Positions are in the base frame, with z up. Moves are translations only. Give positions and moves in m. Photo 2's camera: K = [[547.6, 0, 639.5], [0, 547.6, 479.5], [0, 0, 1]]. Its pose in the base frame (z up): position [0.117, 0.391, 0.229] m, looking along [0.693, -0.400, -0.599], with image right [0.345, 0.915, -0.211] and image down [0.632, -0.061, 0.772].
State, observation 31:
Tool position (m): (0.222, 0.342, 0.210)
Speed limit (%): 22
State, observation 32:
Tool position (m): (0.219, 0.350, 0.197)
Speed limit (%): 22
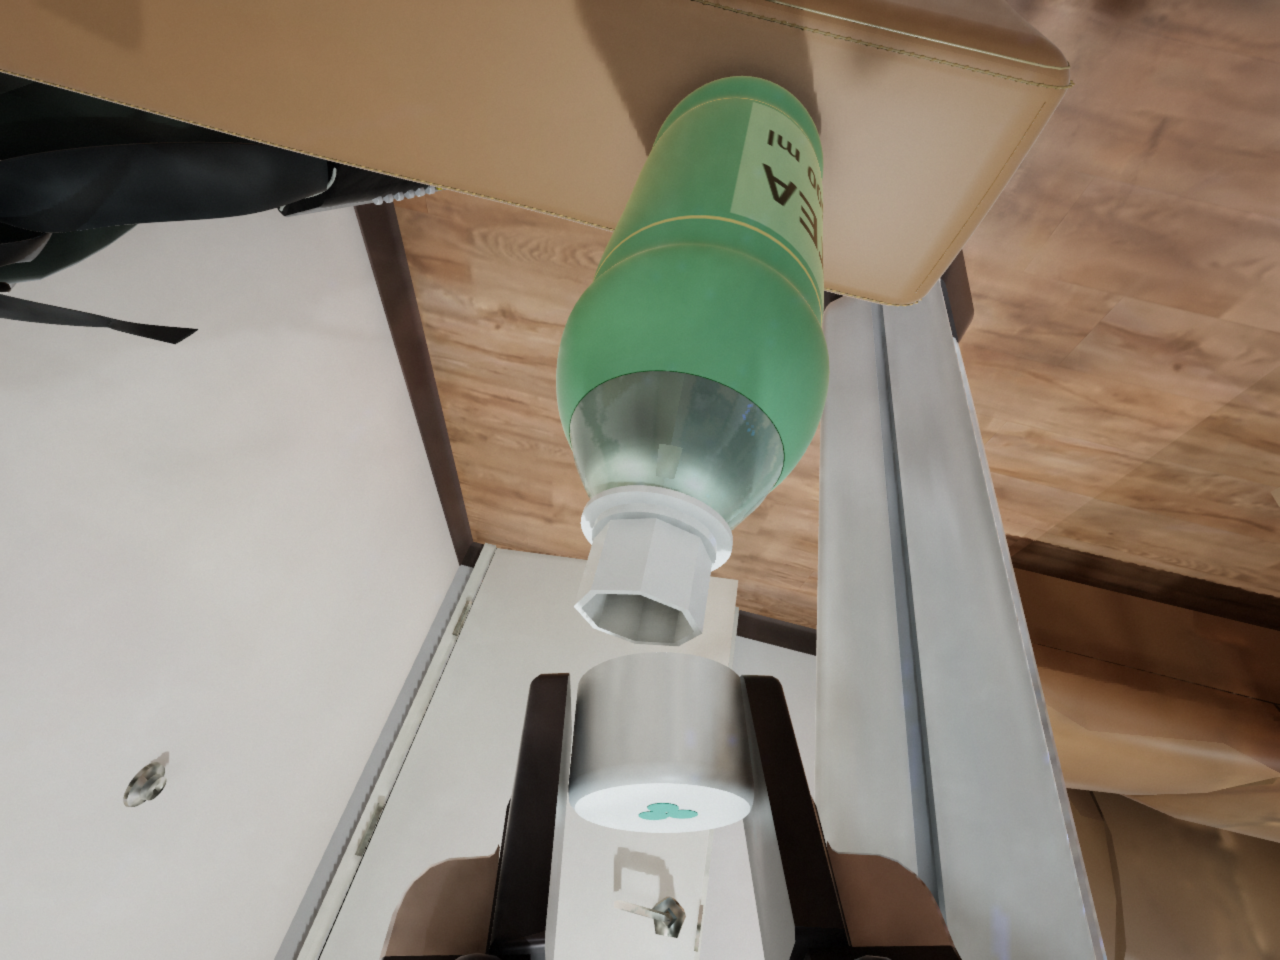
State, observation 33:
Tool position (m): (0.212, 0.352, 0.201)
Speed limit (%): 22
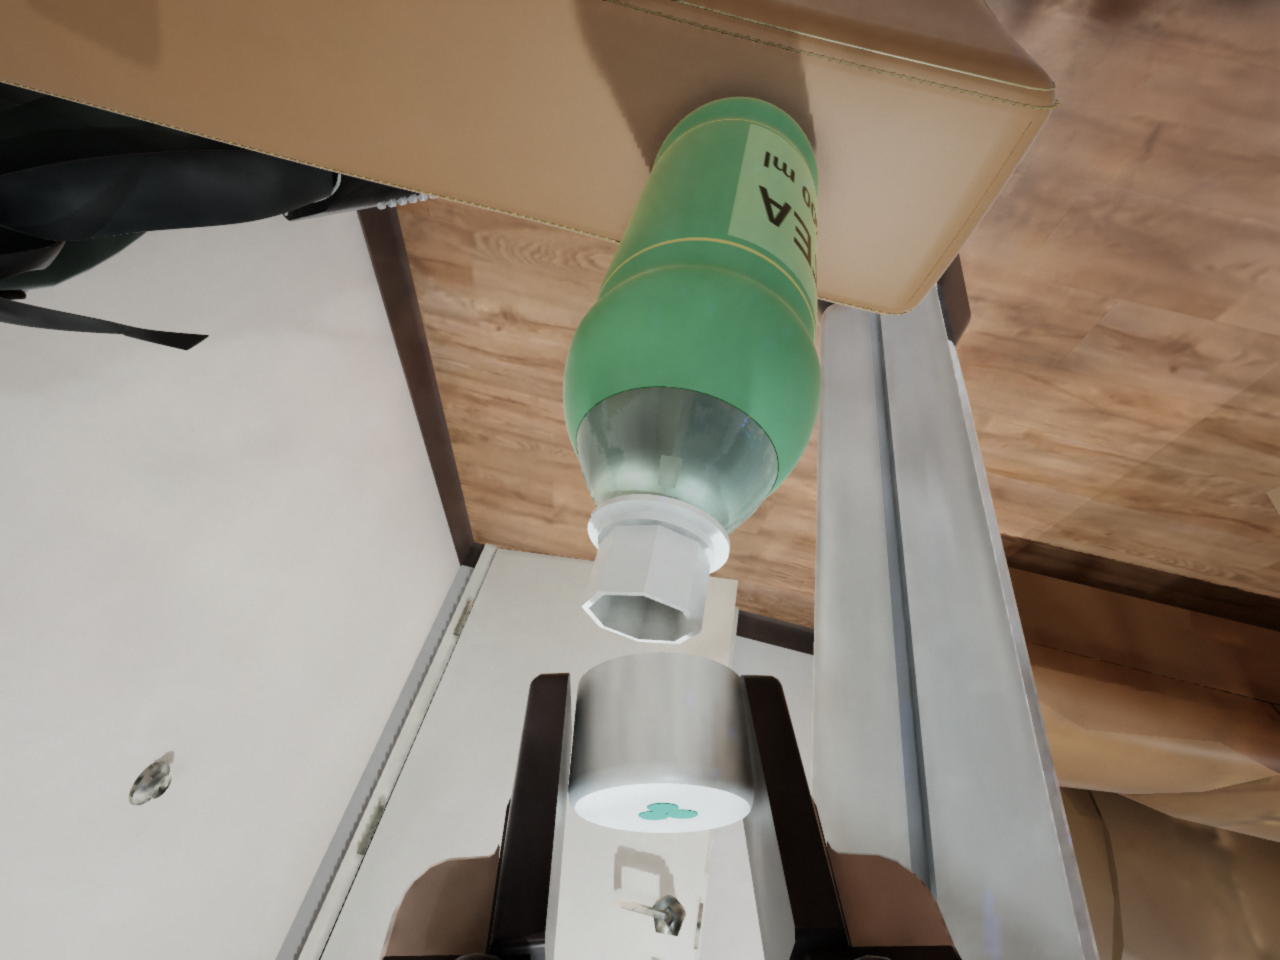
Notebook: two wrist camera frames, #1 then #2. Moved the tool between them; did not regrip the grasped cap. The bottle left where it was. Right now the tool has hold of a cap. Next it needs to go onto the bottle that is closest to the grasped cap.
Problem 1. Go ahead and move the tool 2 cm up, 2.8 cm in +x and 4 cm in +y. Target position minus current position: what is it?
(0.028, 0.040, 0.020)
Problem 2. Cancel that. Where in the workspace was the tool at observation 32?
(0.219, 0.350, 0.197)
